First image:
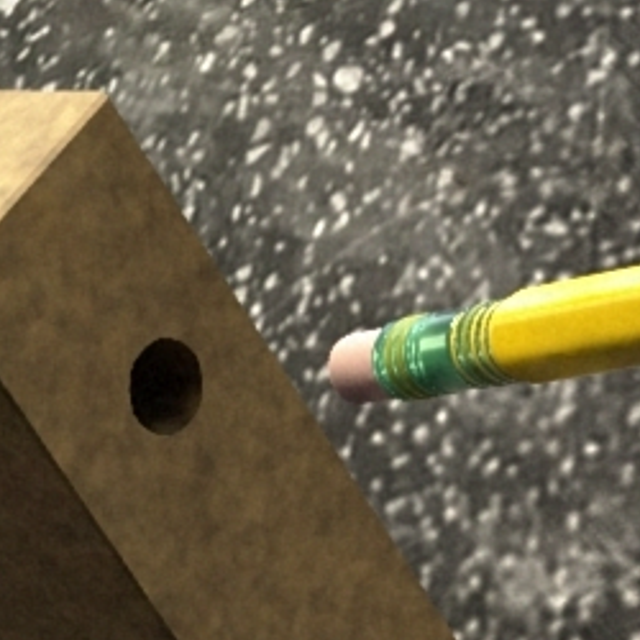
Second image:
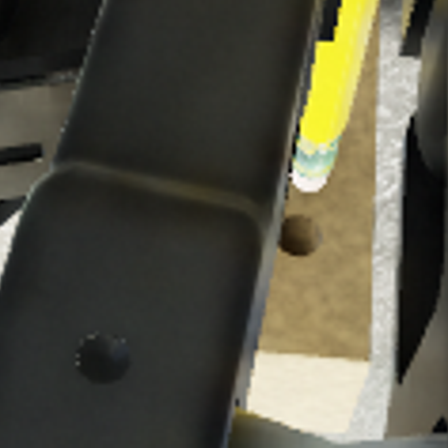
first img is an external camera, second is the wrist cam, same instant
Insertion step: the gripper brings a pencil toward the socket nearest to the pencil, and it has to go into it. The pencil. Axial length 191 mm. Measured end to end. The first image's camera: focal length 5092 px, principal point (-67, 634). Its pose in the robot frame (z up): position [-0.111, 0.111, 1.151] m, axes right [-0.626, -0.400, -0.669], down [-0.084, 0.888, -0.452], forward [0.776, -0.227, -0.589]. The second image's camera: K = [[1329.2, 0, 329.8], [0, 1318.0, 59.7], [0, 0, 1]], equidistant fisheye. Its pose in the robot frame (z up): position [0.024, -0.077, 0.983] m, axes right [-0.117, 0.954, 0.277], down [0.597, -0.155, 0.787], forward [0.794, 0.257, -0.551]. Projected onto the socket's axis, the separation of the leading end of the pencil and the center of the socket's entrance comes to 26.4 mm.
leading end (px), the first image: (352, 370)
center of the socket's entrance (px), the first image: (166, 386)
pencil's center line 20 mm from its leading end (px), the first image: (493, 343)
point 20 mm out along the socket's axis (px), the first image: (314, 397)
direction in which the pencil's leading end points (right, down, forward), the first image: [-0.53, 0.07, 0.85]
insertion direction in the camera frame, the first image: [-0.63, -0.08, 0.78]
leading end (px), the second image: (308, 175)
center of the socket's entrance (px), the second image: (298, 235)
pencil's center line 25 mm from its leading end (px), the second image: (320, 118)
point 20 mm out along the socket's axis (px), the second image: (309, 180)
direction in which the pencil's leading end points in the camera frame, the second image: [-0.09, 0.43, 0.90]
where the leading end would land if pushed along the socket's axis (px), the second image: (294, 249)
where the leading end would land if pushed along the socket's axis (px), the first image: (154, 357)

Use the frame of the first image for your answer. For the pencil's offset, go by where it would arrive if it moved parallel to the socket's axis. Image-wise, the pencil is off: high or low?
High

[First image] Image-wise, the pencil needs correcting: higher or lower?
Lower

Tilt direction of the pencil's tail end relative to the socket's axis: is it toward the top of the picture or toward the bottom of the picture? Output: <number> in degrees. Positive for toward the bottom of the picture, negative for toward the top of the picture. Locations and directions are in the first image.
-9

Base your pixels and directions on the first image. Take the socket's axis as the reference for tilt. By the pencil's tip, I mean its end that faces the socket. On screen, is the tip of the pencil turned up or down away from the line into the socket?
down

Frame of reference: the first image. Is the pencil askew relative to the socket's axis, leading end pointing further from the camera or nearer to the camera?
further

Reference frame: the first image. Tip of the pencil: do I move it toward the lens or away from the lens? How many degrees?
Toward the lens, 7°

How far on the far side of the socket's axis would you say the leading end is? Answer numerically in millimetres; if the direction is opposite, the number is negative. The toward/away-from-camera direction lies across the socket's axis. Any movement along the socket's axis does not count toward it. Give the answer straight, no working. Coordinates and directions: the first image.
-1.7

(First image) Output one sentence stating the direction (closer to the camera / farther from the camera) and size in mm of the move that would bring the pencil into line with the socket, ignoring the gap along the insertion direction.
Move it 1.7 mm farther from the camera.
